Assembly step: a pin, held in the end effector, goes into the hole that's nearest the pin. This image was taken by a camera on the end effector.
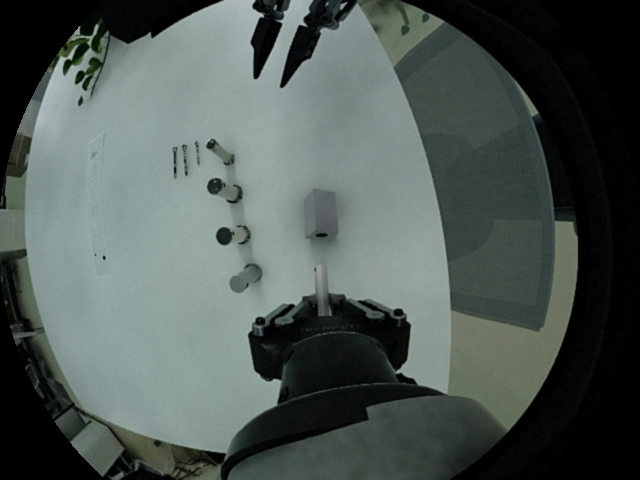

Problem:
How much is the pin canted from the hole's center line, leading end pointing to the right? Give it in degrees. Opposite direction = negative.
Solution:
-1
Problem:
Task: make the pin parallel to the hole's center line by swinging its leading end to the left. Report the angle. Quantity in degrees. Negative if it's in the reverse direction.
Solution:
-1
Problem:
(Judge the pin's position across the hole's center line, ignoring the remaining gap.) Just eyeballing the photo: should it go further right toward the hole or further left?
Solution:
It should go further right.
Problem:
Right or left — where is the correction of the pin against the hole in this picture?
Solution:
Right
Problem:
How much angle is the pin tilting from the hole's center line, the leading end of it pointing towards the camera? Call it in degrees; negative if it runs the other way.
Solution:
-11
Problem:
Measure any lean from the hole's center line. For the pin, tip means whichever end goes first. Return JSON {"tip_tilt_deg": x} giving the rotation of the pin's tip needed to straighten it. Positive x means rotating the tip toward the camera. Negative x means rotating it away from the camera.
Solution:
{"tip_tilt_deg": 11}
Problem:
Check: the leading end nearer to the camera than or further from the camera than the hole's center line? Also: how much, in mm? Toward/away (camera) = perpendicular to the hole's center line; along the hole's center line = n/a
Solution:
Can't tell exactly from this view: probably between 1 mm nearer and 14 mm further. A closer look or another angle would help.
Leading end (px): (320, 266)
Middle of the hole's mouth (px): (321, 235)
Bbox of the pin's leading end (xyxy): [314, 264, 326, 268]
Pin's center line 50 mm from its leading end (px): (323, 312)
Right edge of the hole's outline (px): (328, 234)
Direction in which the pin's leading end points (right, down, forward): [-0.05, -0.88, 0.47]
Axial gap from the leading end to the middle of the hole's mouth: 34 mm
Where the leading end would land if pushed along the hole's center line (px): (319, 236)
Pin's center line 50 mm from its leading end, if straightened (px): (322, 313)
